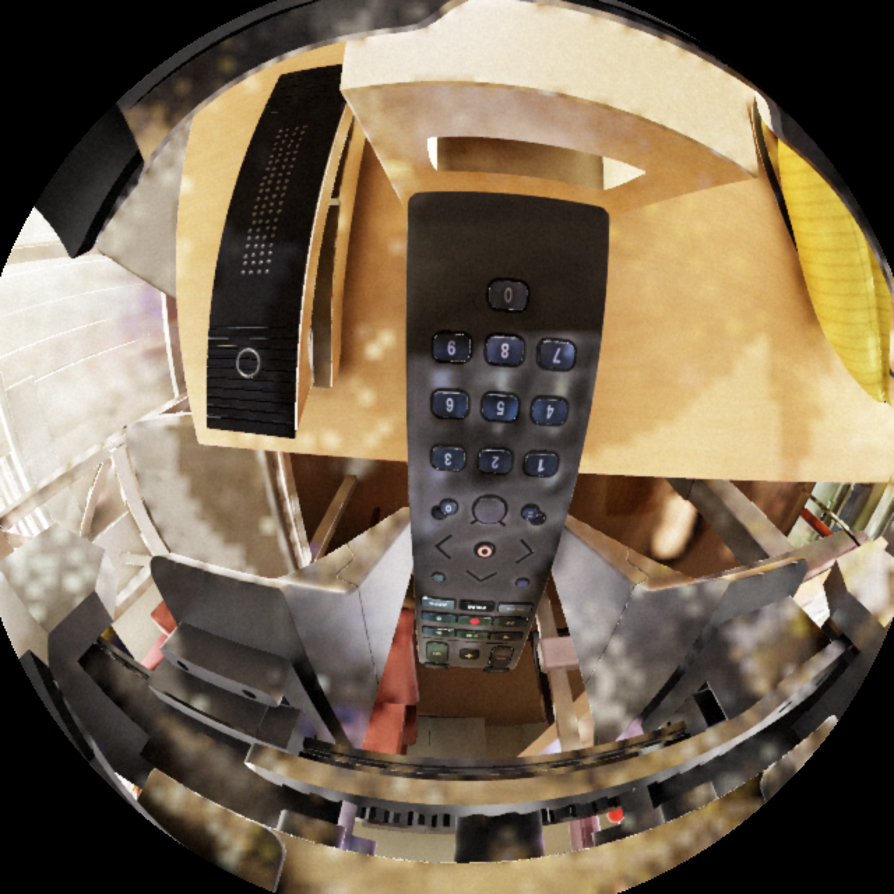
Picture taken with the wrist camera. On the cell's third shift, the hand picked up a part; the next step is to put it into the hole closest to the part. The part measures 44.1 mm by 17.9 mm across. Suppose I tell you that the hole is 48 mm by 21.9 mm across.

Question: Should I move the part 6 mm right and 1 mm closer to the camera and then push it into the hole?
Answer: No. Twist the part 6.3 deg clockwise, as seen from its back end. Then make that move, and push it straight in.
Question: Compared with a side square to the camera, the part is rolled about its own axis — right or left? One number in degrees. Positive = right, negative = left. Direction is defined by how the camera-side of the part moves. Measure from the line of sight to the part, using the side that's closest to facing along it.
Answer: 3.9
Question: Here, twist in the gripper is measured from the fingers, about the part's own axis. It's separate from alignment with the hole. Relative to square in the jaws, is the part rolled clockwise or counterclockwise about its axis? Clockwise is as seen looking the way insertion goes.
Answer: counterclockwise
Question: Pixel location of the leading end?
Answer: (508, 202)
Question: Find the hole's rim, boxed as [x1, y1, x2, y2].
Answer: [426, 135, 649, 191]
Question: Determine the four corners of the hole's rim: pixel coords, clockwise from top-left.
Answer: (426, 135), (649, 171), (607, 191), (431, 171)
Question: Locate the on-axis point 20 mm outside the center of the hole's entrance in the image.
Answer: (535, 238)
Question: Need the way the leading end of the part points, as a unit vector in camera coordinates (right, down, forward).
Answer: [0.03, -0.90, -0.43]
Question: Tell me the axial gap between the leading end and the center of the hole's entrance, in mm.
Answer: 11 mm
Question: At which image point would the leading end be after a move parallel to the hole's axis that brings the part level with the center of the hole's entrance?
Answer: (508, 163)
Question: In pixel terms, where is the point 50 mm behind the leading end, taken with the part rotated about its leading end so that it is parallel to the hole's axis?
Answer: (501, 400)
